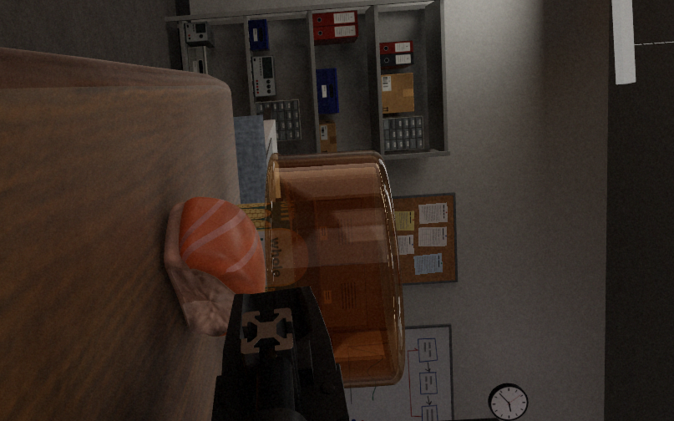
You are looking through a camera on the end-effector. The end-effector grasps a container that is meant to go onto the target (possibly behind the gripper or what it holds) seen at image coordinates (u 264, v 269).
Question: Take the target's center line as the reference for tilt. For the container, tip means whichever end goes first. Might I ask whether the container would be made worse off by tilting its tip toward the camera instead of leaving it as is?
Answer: No
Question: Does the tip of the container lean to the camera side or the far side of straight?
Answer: It leans to the far side, by 5°.
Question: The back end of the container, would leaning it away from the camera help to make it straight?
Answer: Yes
